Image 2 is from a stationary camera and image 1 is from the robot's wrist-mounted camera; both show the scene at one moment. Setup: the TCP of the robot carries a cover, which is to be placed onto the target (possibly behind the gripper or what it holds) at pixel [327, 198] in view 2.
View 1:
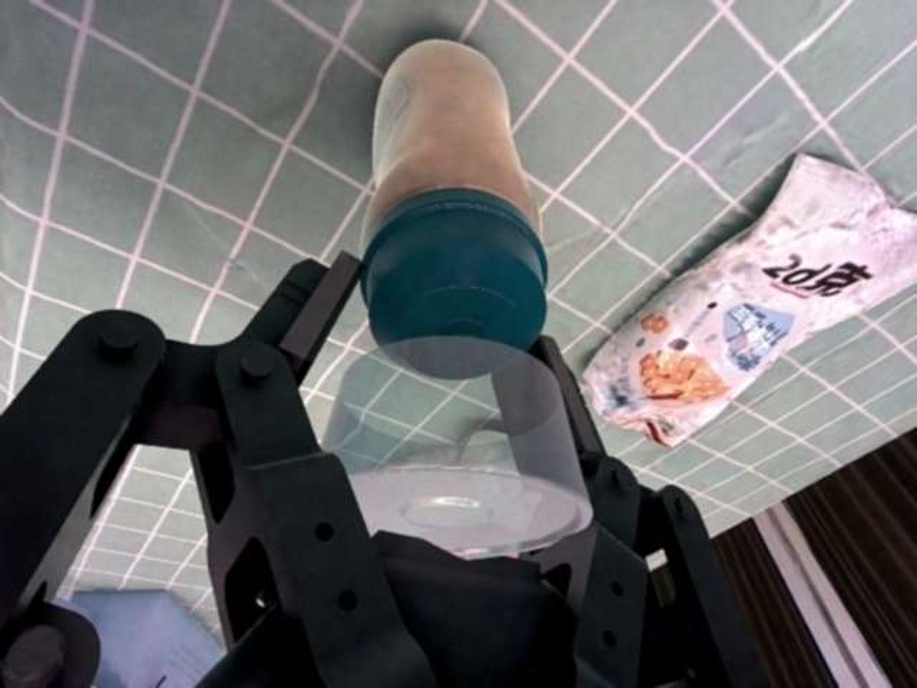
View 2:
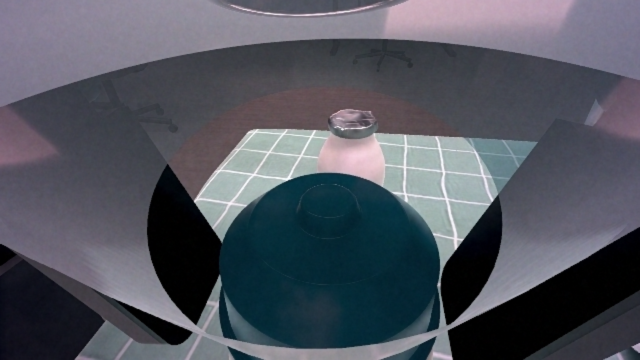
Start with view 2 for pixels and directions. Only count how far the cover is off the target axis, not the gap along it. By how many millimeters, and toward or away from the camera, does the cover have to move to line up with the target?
6.4 mm away from the camera.
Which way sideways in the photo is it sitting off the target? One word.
left
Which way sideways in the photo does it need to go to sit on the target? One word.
right
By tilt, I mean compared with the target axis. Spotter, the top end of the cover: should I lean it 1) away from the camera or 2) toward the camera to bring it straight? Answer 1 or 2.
1
